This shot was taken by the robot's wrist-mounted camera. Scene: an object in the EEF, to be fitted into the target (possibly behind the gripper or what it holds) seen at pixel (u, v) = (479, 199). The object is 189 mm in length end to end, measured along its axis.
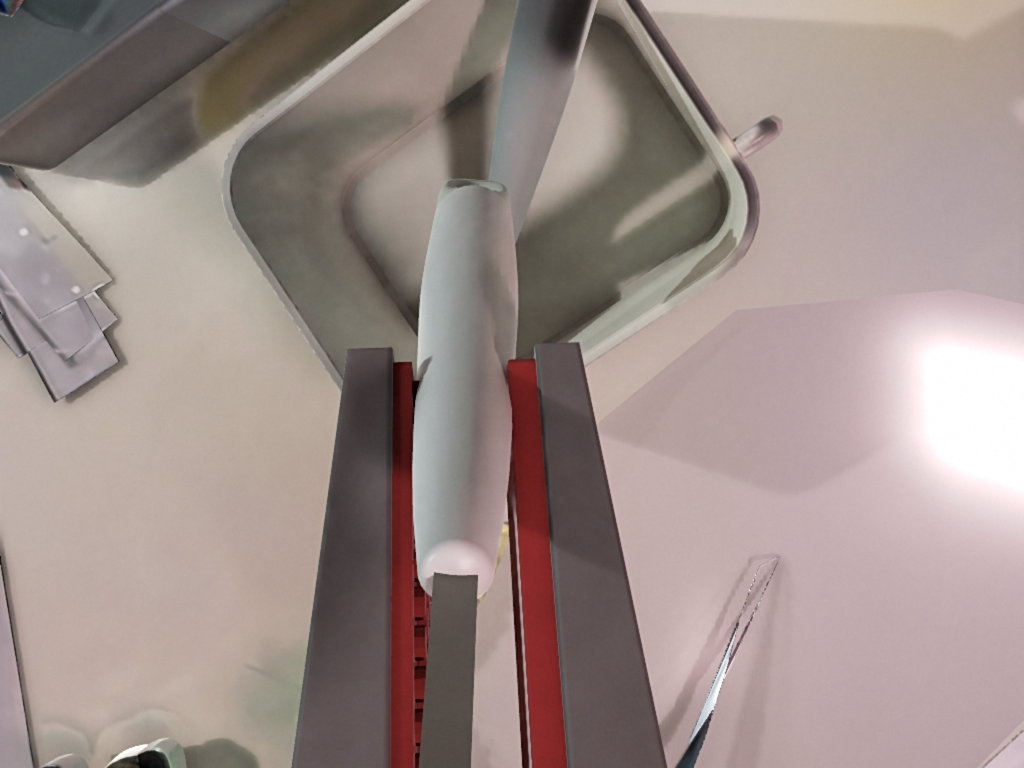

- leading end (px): (474, 193)
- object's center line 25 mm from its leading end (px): (472, 225)
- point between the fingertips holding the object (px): (466, 428)
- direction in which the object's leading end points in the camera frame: [-0.02, -0.38, 0.93]
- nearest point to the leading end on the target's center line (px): (476, 199)
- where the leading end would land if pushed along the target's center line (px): (477, 193)

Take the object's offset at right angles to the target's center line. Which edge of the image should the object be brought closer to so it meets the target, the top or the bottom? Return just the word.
bottom

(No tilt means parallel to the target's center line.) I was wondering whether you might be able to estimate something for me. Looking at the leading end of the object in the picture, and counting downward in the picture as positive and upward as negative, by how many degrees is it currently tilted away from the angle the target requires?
-14°

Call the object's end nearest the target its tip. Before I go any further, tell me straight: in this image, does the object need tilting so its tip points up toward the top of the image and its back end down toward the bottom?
No

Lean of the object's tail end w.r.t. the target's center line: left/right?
right

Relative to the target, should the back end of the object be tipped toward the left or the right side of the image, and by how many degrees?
Toward the left side, 10 degrees
